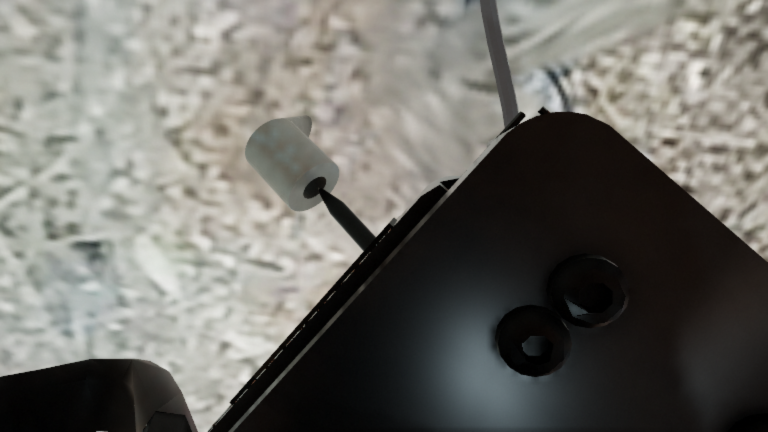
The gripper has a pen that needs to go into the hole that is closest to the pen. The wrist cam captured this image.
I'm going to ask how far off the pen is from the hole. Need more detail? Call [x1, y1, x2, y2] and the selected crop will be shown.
[290, 160, 390, 260]
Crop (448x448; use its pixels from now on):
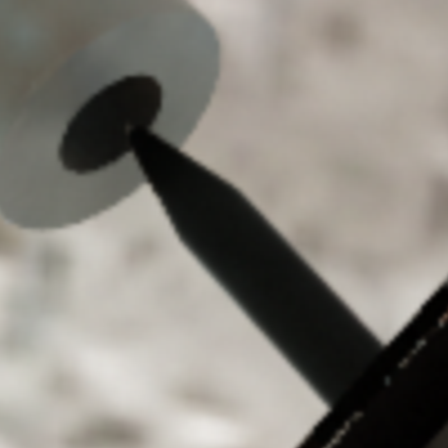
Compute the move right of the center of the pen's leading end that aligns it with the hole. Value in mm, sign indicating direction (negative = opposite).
-1.0
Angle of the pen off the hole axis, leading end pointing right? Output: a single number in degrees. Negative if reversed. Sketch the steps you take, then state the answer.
Leading end at (126, 124)
30 mm back along its center line: (317, 333)
If it were straight, that would be at (329, 330)
The difference has a component of 10.3 px left
At about 11.06 px/mm, that's 10.3 / 11.06 = 0.9 mm
Its tail end leans asin(0.9 / 30) = 2° that way, so its leading end points right
Answer: 2
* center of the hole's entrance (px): (111, 124)
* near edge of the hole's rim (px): (87, 100)
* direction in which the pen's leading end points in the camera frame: [-0.64, -0.66, 0.39]
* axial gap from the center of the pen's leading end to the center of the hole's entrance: 0.4 mm
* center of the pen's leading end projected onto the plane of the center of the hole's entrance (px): (124, 121)
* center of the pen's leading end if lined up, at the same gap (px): (114, 126)
